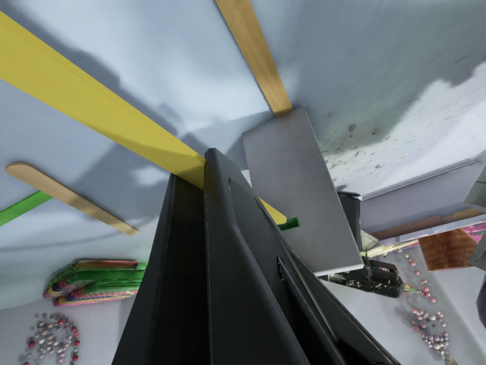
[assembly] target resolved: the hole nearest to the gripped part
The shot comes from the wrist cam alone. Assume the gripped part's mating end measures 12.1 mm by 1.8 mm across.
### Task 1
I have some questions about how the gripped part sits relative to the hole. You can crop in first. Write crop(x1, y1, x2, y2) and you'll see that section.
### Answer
crop(240, 170, 340, 270)
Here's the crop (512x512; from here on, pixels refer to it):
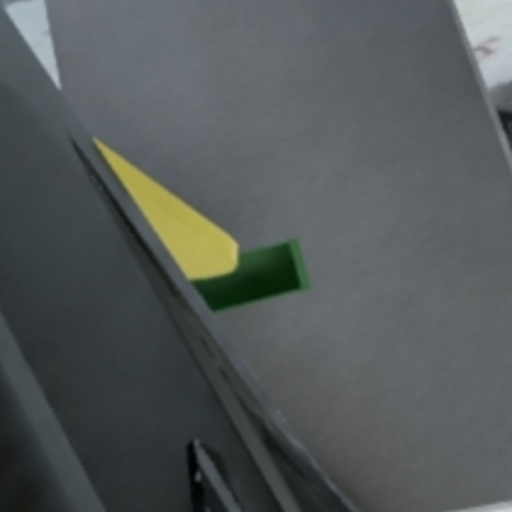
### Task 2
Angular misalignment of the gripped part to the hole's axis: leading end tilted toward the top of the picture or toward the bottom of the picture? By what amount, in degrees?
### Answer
6 degrees down
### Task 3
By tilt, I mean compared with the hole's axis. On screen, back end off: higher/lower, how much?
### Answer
Higher, 6°
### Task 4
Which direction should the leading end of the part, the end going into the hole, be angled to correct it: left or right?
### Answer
left
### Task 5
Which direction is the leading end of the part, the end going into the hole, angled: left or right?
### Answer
right
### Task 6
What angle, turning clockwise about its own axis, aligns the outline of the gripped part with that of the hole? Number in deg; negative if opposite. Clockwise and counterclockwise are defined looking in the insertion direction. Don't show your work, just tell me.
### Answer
-12
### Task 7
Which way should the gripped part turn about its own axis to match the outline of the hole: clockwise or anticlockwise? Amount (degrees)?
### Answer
12 degrees anticlockwise
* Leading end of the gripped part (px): (197, 268)
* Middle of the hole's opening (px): (221, 284)
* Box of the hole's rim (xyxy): [146, 242, 302, 326]
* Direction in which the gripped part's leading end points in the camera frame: [0.58, 0.42, 0.70]
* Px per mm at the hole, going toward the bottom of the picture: 10.2
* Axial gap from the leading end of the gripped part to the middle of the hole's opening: 8 mm
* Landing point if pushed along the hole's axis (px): (220, 284)
